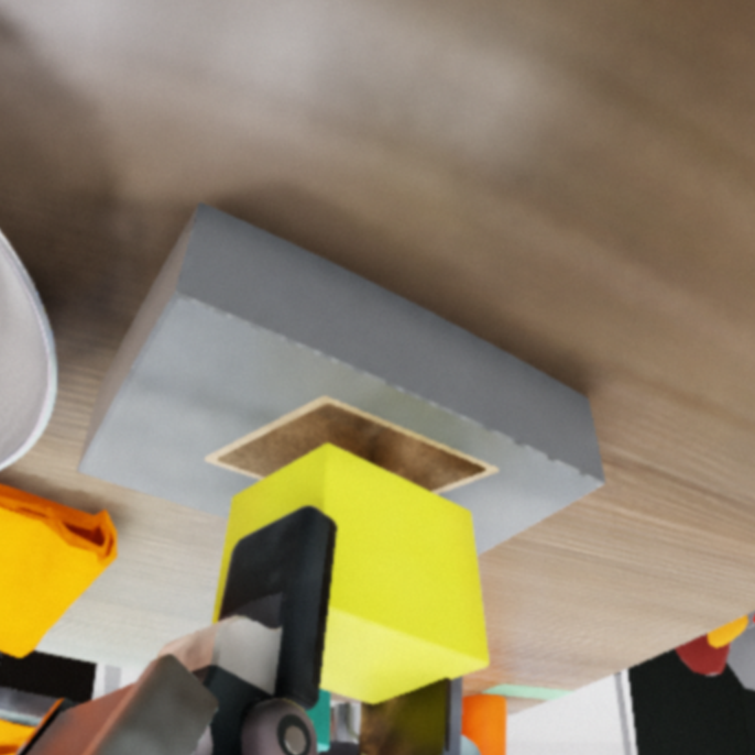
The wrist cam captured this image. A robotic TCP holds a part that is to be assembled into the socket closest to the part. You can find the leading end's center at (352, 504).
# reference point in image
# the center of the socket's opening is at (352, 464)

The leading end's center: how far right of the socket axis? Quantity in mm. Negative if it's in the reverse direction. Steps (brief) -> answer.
Leading end at (352, 504), socket at (352, 464)
Gap along the axis ≈ 9.0 mm
Pushed straight in, it lands at (353, 470)
Its miss has a component of 1.1 px right
Scale that way ≈ 4.37 px/mm
Offset = 1.1 / 4.37 = 0.3 mm
=> 0.3

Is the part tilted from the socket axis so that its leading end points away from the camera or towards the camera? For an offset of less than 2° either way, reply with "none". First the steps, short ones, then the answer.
If it were straight, the part would be seen about 60° from end-on
It's seen about 48° from end-on
Its tail end leans 60 - 48 = 12° towards the camera, so its leading end points away from the camera
=> Away

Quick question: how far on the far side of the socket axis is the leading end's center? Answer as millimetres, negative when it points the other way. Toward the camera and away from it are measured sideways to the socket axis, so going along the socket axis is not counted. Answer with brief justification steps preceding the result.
Leading end at (352, 504), socket at (352, 464)
Gap along the axis ≈ 9.0 mm
Pushed straight in, it lands at (353, 470)
Its miss has a component of 5.8 px away from the camera
Scale that way ≈ 2.38 px/mm
Offset = 5.8 / 2.38 = 2.4 mm
=> 2.4

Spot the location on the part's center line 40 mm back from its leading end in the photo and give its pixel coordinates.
(350, 660)

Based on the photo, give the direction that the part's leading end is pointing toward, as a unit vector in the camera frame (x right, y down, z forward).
[0.01, -0.73, 0.68]

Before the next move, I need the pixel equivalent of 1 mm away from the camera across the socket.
2.4
